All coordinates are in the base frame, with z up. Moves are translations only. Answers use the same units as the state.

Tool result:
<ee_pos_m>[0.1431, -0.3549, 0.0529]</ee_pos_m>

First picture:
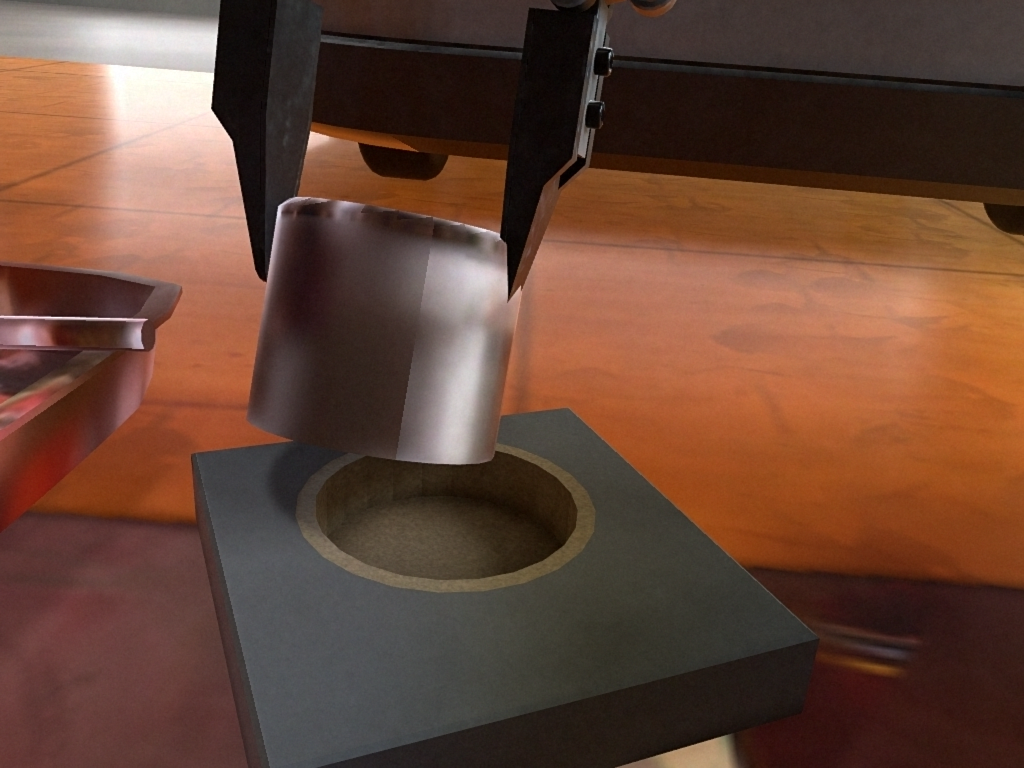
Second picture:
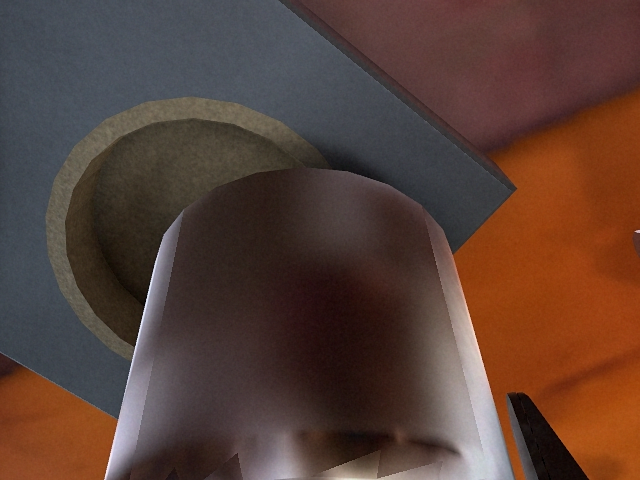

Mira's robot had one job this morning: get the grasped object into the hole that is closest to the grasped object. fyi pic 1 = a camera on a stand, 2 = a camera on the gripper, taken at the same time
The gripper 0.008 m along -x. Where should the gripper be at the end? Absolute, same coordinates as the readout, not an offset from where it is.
[0.1351, -0.3549, 0.0529]
